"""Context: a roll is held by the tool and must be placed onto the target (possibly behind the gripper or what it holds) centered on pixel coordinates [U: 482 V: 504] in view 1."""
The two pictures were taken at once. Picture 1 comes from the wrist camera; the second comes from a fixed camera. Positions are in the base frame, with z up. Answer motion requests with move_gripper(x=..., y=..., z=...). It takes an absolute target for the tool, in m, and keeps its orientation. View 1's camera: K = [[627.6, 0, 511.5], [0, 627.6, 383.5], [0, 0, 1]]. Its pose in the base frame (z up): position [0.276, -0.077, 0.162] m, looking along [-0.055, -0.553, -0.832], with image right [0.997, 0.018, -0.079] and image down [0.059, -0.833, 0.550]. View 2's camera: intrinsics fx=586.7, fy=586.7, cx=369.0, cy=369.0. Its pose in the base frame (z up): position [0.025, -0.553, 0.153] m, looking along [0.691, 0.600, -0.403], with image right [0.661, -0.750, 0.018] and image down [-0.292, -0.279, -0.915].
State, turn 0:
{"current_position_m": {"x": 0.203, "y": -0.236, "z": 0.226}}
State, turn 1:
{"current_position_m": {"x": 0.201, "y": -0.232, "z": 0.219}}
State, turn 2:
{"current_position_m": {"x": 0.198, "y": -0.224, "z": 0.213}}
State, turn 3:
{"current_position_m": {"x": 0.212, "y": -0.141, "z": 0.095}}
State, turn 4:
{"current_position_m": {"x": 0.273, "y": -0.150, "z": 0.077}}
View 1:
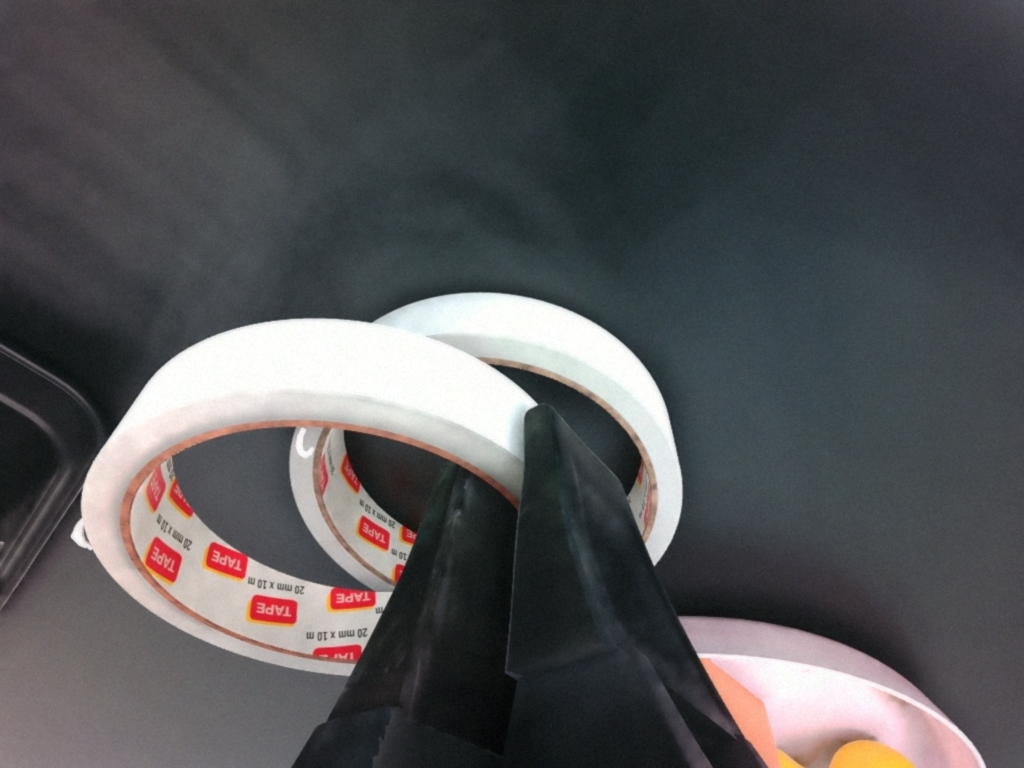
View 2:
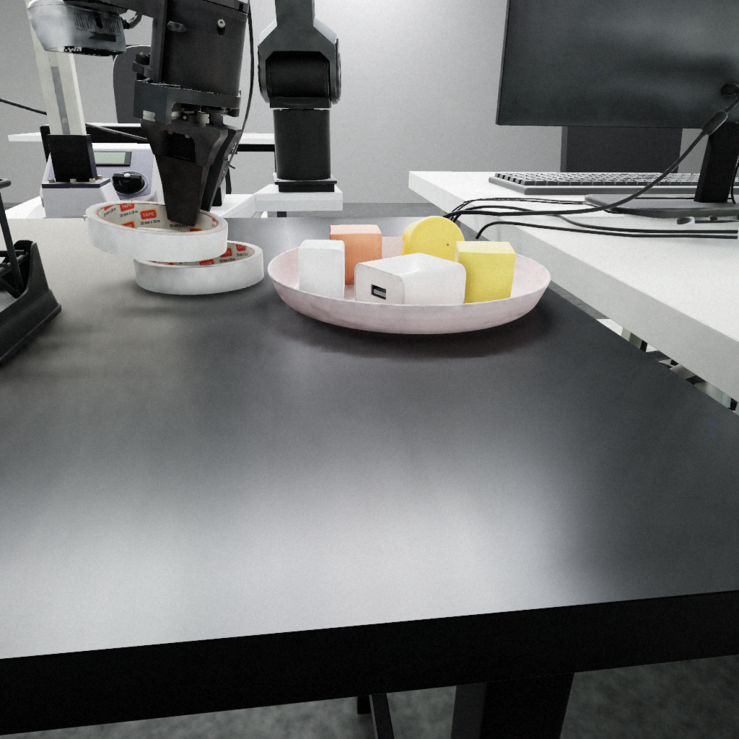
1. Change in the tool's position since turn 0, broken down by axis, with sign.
{"x": 0.070, "y": 0.086, "z": -0.149}
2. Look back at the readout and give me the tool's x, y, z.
{"x": 0.273, "y": -0.150, "z": 0.077}
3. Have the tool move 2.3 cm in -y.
move_gripper(x=0.273, y=-0.173, z=0.077)
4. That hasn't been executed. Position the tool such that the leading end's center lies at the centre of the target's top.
move_gripper(x=0.298, y=-0.159, z=0.068)
